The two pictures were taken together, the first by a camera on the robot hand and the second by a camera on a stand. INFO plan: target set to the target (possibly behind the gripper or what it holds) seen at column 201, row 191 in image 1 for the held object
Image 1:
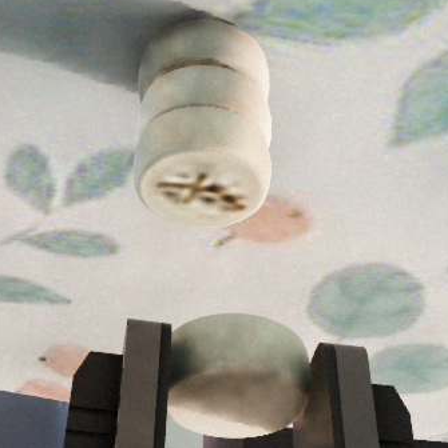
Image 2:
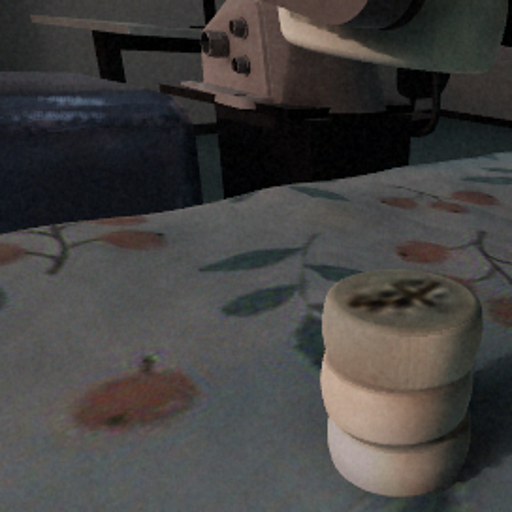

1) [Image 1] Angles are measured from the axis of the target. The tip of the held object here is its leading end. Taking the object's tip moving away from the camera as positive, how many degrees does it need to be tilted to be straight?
-4°

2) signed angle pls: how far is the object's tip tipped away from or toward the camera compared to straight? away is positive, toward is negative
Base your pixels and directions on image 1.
+4°

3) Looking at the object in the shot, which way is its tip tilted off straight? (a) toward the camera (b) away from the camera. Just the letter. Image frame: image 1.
b

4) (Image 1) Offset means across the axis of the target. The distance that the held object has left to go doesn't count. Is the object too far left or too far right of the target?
right

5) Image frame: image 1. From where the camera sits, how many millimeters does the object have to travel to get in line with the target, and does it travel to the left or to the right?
6.7 mm, to the left
